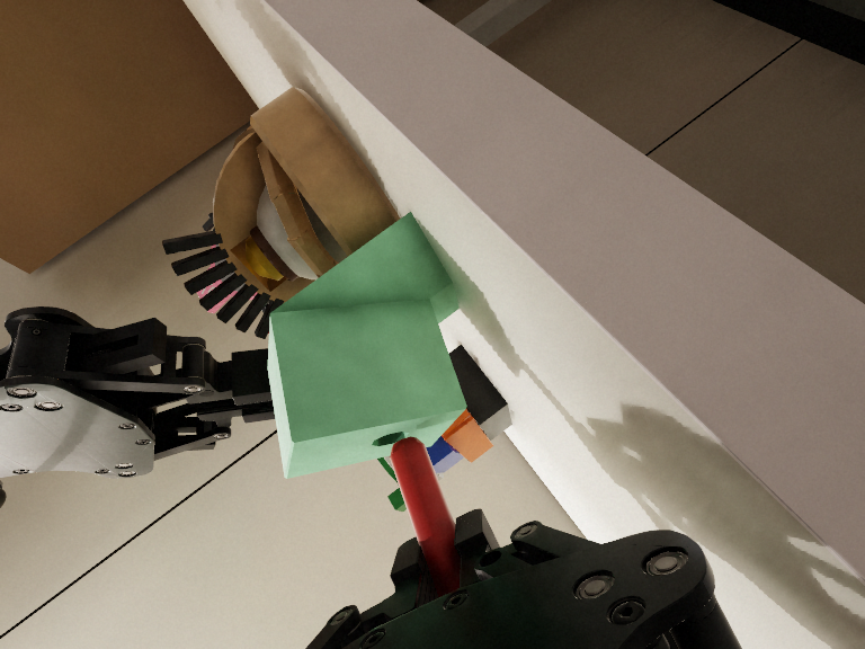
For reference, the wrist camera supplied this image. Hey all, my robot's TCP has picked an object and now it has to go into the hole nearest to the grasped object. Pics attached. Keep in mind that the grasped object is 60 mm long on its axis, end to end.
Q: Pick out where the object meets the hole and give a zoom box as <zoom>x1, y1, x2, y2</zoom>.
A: <zoom>310, 390, 510, 590</zoom>
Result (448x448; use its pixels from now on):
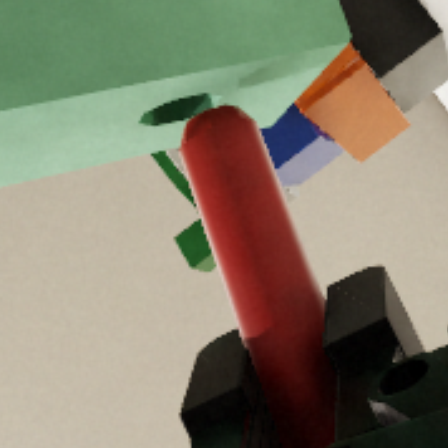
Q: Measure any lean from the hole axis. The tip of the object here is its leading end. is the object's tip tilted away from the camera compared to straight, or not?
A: yes
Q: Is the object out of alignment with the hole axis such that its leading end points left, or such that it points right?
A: Left
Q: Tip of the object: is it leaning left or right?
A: Left.
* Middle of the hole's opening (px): (179, 110)
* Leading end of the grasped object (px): (210, 116)
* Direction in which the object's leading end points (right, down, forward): [-0.36, -0.80, 0.48]
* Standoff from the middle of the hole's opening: 3 mm
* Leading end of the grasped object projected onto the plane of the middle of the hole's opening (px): (204, 97)
